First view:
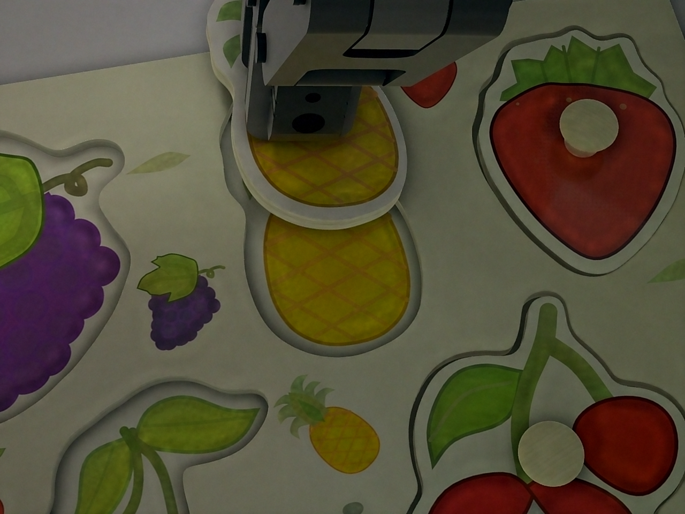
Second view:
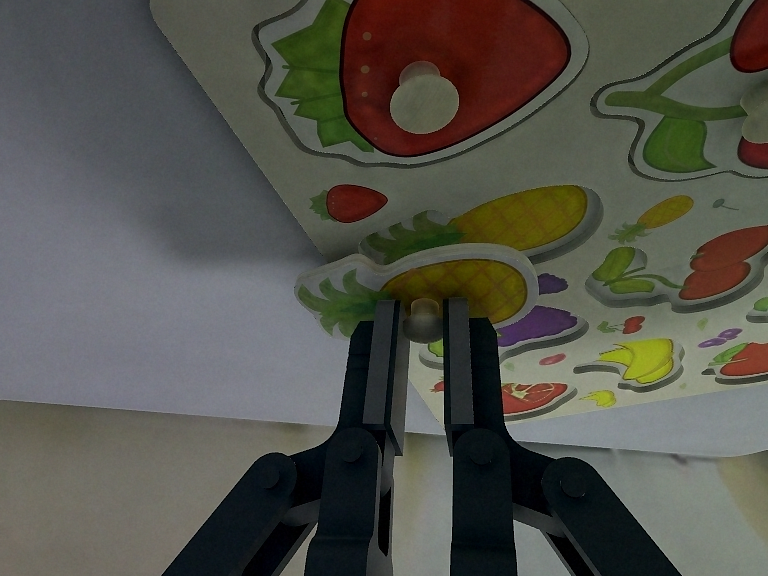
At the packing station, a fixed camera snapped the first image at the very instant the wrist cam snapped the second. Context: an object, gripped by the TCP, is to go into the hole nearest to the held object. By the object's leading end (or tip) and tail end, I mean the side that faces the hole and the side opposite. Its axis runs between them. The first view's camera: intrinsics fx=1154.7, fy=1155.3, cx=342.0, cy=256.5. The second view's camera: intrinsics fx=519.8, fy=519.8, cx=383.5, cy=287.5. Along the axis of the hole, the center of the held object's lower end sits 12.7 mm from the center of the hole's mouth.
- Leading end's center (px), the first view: [309, 100]
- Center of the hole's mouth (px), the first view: [320, 209]
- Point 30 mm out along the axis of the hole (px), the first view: [322, 143]
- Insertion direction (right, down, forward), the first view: [-0.03, 0.40, 0.92]
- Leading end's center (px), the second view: [416, 291]
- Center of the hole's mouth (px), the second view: [480, 242]
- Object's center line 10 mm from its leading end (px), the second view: [414, 319]
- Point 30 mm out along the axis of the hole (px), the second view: [499, 333]
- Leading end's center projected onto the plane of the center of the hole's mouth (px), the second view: [411, 254]
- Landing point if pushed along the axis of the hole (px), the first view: [308, 129]
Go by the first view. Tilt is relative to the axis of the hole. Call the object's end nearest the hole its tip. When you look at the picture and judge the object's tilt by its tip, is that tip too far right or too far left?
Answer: The tip is too far left.
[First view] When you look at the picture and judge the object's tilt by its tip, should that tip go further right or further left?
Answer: The tip should go further right.
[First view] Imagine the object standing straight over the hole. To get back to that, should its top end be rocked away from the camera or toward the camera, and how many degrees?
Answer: Toward the camera, 8 degrees.
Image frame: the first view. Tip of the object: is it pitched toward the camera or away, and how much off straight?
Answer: Toward, 8°
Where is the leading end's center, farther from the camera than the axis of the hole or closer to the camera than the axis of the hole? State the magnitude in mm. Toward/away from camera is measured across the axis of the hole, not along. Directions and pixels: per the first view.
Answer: Farther, 20.4 mm
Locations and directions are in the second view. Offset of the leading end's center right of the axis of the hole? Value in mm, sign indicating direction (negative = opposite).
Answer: -20.7
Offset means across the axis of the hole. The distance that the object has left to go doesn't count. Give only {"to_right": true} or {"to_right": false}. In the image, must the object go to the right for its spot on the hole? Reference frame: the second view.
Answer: {"to_right": true}
